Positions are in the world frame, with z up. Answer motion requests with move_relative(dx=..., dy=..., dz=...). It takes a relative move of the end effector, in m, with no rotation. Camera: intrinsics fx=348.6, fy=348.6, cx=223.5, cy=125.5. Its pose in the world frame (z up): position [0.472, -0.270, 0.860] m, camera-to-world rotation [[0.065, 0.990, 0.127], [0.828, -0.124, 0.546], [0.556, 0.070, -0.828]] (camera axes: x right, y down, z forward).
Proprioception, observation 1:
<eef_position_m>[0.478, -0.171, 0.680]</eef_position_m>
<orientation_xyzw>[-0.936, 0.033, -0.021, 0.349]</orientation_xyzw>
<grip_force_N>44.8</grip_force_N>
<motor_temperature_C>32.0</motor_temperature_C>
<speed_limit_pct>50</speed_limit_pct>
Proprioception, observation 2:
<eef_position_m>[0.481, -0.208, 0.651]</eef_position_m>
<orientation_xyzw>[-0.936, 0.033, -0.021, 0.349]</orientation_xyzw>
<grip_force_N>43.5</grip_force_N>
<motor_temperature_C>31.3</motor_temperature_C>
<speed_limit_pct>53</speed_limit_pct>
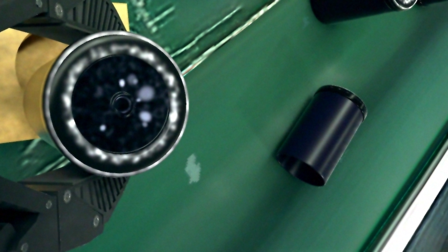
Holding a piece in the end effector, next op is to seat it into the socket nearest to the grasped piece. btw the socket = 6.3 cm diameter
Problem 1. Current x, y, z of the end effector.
[0.481, -0.208, 0.651]
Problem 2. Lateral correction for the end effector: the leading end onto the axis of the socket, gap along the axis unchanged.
move_relative(dx=-0.023, dy=0.000, dz=0.000)
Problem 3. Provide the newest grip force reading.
43.5 N
